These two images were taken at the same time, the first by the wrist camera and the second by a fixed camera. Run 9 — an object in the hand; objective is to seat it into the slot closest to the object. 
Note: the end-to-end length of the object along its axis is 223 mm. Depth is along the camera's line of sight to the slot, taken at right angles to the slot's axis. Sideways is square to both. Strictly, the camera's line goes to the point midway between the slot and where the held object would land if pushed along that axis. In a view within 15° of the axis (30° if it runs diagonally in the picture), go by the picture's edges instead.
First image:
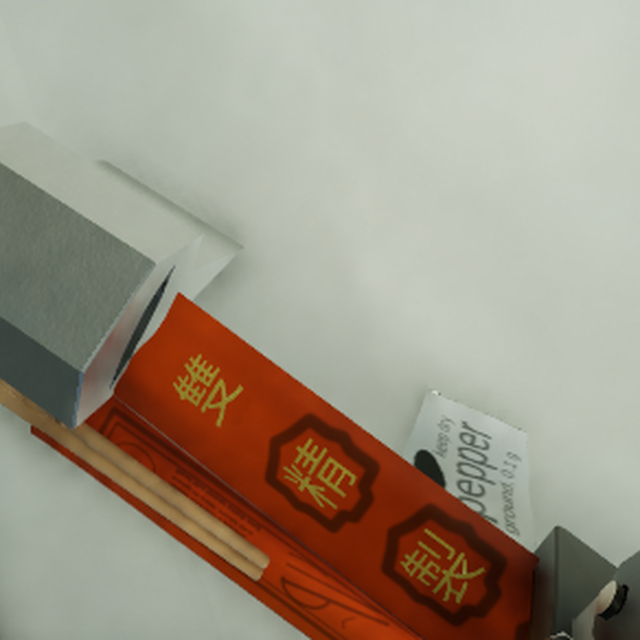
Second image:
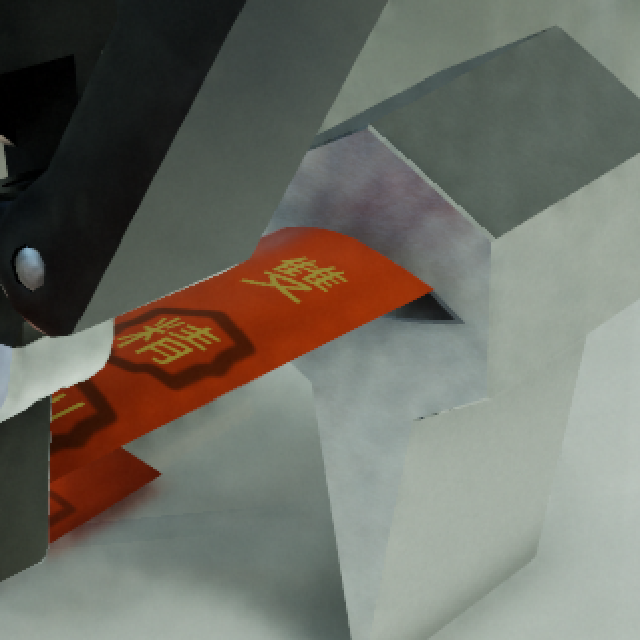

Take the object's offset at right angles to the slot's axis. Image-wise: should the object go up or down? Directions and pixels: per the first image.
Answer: Up

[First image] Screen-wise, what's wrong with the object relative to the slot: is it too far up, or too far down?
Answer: It's too far down on the screen.

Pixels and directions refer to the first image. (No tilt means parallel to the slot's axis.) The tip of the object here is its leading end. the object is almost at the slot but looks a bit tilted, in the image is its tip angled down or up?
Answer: its tip is angled up.

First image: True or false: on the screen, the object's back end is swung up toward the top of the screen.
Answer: False

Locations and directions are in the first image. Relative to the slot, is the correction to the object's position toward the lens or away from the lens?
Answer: Away from the lens

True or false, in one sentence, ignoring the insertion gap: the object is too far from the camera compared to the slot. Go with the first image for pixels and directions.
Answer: False, it is not too far from the camera.
